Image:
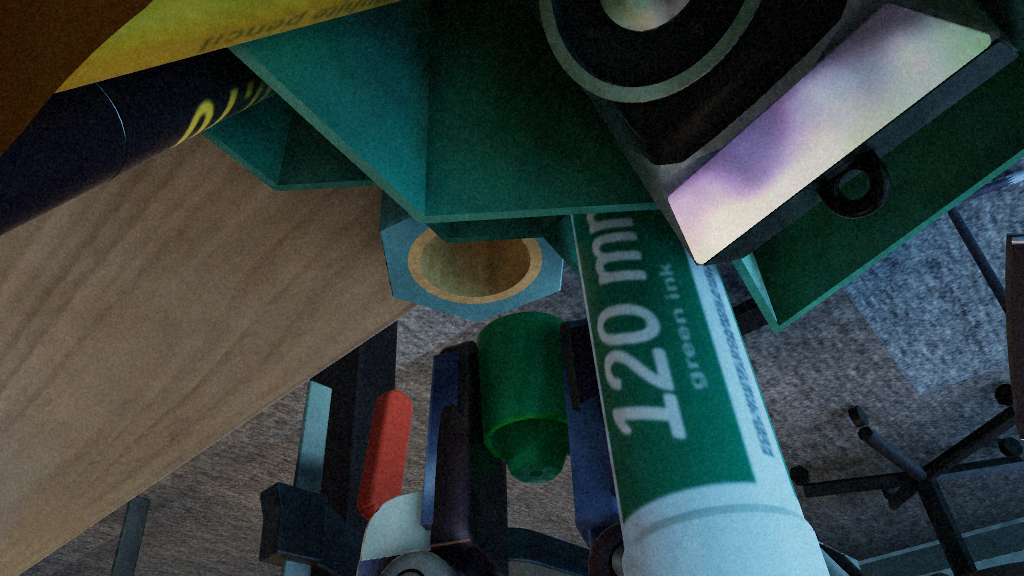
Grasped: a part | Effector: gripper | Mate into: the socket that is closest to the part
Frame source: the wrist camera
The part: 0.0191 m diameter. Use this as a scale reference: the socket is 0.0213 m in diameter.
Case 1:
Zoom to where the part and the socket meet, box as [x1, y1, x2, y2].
[280, 116, 740, 576]
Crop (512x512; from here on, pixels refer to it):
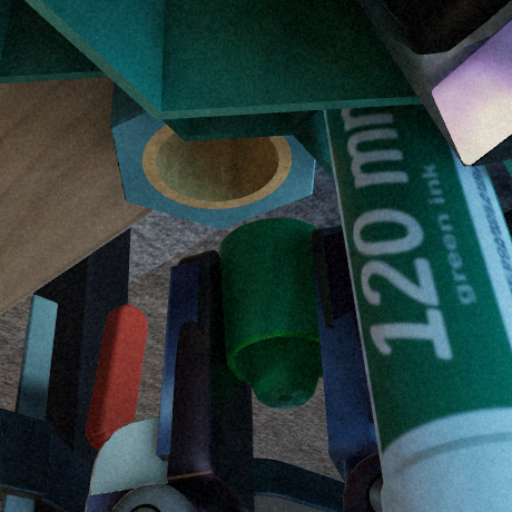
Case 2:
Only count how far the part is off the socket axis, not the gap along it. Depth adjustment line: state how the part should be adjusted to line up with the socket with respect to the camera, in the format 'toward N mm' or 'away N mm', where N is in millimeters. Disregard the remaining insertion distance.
toward 7.9 mm
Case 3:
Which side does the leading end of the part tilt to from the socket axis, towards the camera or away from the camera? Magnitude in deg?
Away, 1°
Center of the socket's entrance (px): (217, 163)
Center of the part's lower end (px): (274, 251)
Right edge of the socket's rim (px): (278, 160)
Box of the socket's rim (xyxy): [156, 121, 278, 201]
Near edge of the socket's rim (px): (213, 120)
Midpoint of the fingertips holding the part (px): (277, 270)
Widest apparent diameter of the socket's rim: 123 px
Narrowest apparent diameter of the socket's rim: 80 px
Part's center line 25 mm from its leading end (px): (284, 387)
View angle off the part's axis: 55°
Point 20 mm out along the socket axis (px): (220, 259)
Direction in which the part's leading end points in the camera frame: [-0.05, -0.77, 0.64]
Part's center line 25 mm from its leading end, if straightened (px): (285, 388)
